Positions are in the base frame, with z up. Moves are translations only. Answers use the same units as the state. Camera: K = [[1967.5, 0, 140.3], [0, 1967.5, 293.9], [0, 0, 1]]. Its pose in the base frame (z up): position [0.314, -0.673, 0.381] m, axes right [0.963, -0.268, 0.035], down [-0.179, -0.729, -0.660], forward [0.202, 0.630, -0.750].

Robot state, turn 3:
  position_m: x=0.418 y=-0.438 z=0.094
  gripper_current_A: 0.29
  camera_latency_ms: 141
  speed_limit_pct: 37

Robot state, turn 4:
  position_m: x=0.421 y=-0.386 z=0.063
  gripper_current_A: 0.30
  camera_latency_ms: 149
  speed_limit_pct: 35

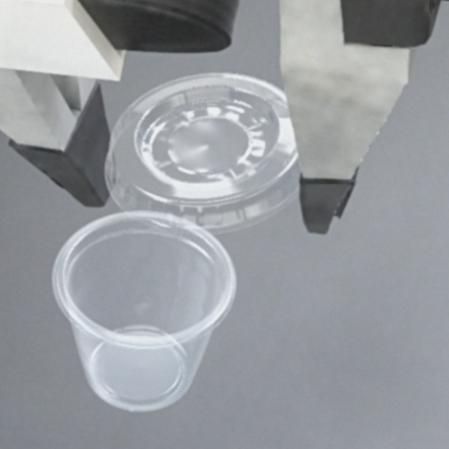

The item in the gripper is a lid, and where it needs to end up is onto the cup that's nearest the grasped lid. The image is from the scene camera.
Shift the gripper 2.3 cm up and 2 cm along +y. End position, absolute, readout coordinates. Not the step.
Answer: x=0.421 y=-0.366 z=0.086
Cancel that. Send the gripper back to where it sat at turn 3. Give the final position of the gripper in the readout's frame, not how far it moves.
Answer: x=0.418 y=-0.438 z=0.094
